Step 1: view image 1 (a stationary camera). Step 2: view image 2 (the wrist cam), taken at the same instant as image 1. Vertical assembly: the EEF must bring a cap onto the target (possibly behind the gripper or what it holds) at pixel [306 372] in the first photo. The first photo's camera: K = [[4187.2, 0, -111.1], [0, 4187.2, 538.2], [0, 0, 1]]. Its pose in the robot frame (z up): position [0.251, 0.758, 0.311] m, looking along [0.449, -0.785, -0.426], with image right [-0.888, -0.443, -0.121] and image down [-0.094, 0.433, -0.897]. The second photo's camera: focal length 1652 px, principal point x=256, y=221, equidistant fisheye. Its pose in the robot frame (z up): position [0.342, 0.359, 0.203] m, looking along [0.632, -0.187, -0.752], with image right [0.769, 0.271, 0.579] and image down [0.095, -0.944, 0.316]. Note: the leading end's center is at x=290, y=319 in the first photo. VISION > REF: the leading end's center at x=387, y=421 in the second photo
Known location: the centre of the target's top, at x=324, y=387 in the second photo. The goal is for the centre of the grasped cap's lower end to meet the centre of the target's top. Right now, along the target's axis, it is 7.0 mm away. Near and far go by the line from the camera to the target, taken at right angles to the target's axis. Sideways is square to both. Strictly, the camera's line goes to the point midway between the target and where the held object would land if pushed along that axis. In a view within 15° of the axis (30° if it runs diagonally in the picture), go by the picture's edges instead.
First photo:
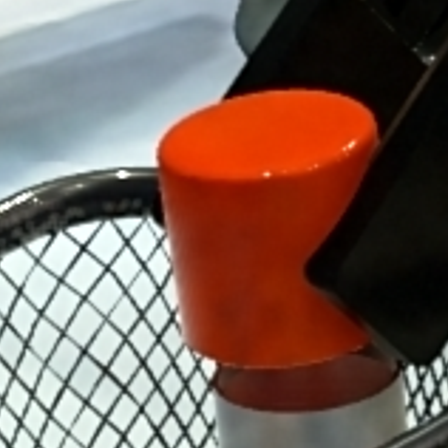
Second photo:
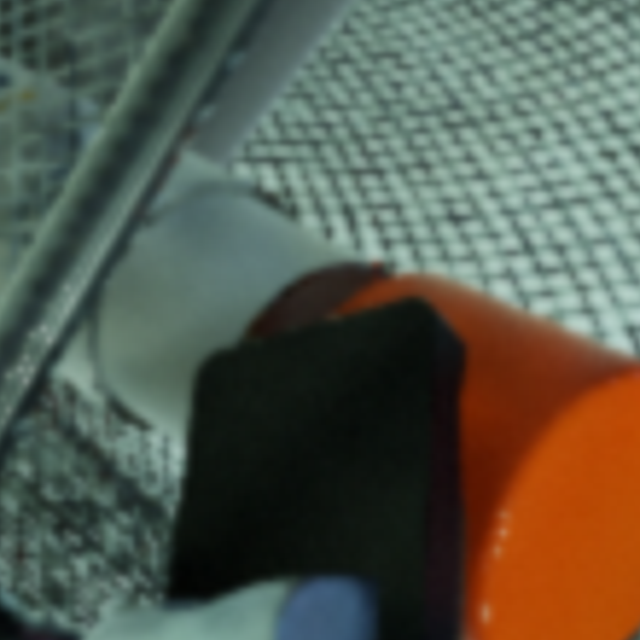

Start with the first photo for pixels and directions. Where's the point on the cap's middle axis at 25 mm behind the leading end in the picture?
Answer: x=264, y=133

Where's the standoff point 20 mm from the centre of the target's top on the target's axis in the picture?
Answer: x=294, y=222

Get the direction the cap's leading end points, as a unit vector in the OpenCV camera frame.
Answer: [0.17, 0.87, 0.46]

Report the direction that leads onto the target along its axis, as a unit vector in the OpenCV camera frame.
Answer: [0.12, 0.90, 0.43]

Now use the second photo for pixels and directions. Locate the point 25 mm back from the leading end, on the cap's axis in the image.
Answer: x=604, y=531

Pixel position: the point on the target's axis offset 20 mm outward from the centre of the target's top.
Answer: x=475, y=483

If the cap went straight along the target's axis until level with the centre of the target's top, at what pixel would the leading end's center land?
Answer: x=337, y=389

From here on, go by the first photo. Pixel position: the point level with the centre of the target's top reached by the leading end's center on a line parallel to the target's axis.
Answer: x=295, y=371

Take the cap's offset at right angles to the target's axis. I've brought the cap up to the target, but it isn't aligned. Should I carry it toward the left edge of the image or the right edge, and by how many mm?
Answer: The right edge, 1.4 mm

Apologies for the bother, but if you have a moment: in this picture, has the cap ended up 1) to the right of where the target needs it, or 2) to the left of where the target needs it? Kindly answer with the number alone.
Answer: 2

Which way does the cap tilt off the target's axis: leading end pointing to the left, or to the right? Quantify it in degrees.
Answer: right, 3°

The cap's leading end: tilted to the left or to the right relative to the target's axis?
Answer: right

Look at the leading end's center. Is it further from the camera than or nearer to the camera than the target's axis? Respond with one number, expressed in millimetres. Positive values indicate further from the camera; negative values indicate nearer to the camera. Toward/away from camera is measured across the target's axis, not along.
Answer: 0.8

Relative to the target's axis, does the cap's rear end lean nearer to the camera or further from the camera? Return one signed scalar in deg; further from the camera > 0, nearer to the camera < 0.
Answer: -3

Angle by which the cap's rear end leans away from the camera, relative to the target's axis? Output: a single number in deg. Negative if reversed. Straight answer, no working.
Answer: -3
